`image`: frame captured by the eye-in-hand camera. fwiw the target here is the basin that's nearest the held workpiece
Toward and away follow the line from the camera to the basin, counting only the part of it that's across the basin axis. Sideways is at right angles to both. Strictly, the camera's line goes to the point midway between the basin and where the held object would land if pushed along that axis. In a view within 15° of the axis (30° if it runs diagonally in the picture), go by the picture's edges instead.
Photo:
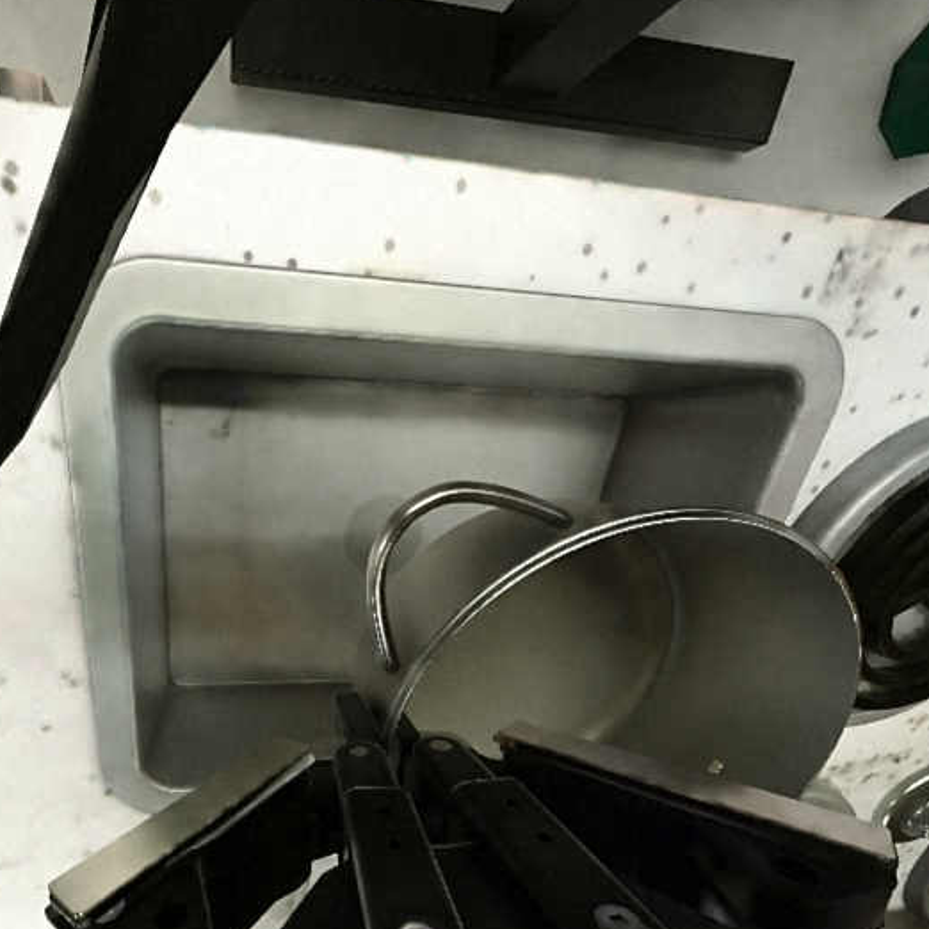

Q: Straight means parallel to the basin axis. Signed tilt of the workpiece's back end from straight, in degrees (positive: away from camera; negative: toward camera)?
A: -3.1°

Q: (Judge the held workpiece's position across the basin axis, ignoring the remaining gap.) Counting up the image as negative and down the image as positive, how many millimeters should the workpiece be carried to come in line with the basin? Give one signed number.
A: -3.4 mm

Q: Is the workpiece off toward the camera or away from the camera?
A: away from the camera

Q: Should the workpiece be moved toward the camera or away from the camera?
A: toward the camera

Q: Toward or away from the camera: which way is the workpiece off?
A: Away from the camera
